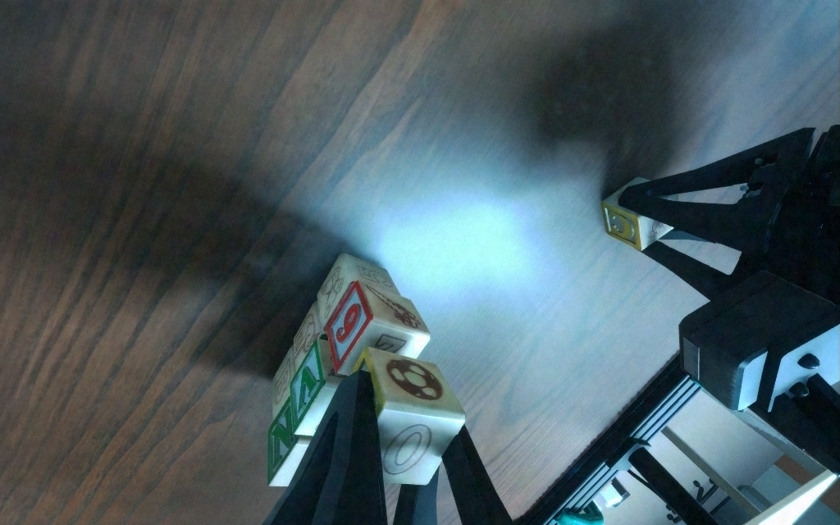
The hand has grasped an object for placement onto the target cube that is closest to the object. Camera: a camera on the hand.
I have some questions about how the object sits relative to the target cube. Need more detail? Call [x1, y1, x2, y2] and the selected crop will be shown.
[290, 230, 520, 460]
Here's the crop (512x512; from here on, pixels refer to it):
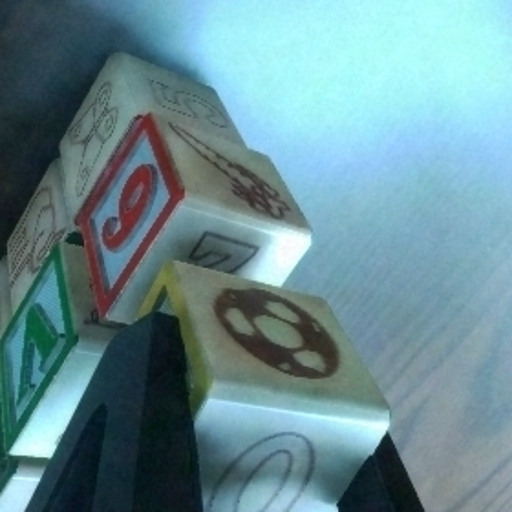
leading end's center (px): (210, 346)
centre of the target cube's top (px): (212, 279)
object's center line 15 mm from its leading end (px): (233, 409)
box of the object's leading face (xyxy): [92, 253, 321, 426]
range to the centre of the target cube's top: 14.8 cm
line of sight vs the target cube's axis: 45 deg
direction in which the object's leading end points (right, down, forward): [-0.33, -0.35, 0.88]
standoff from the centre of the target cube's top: 11 mm
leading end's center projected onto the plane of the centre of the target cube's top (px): (194, 300)
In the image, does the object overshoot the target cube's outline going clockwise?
No.
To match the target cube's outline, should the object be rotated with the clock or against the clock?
with
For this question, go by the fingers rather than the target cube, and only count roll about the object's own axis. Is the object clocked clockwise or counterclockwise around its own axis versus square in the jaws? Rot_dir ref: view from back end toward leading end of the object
counterclockwise
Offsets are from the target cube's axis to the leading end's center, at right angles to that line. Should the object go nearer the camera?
Yes
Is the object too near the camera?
No
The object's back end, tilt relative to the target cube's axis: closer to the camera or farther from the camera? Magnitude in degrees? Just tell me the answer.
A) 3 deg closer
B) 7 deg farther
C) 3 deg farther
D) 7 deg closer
D
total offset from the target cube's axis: 6 mm
